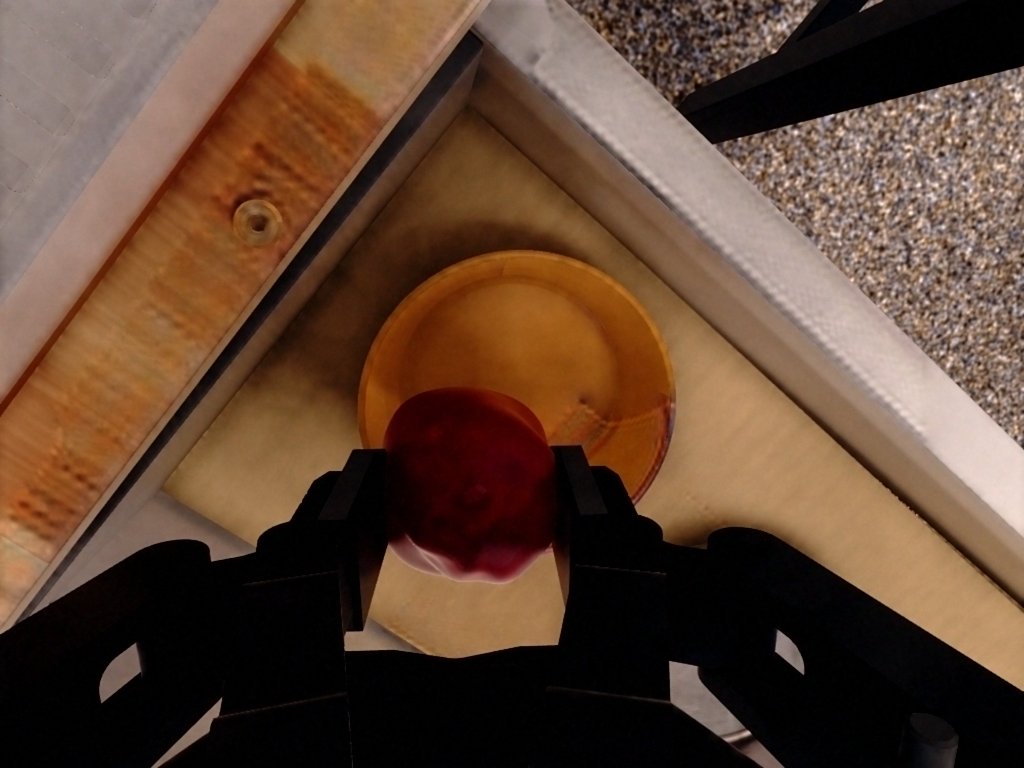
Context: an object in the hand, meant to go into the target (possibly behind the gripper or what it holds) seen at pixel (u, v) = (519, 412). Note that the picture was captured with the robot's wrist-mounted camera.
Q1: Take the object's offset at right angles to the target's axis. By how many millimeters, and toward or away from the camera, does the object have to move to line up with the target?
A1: 7 mm toward the camera.
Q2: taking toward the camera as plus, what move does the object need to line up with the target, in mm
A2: +7 mm
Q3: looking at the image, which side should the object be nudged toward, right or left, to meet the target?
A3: right
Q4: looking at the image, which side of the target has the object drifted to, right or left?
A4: left
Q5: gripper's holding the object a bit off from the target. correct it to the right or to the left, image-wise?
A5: to the right
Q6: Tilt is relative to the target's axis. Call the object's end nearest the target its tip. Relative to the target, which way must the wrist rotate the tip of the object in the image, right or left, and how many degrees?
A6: Right, 5 degrees
